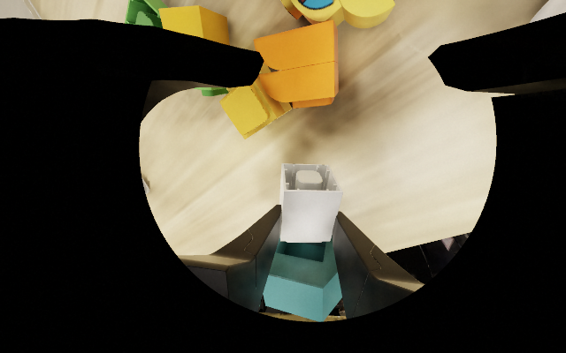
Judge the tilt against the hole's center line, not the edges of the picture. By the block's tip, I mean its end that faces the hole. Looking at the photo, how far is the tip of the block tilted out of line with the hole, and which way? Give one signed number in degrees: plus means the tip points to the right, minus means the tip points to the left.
-8.2°
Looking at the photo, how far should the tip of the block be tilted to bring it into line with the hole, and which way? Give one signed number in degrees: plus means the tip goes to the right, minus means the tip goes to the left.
8.2°
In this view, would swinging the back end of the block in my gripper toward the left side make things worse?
No
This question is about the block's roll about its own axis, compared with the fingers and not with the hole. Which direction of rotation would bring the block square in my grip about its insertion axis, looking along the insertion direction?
Clockwise
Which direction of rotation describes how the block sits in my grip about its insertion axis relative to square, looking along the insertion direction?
Counterclockwise
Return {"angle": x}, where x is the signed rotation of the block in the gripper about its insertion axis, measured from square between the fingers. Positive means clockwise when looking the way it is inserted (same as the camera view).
{"angle": -9.5}
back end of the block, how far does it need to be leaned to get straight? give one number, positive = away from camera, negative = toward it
+3.1°
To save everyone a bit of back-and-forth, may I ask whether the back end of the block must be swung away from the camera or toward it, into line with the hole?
Away
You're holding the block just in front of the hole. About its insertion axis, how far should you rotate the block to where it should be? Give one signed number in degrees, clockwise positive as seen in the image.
+20.1°
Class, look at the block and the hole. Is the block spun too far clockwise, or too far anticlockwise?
anticlockwise
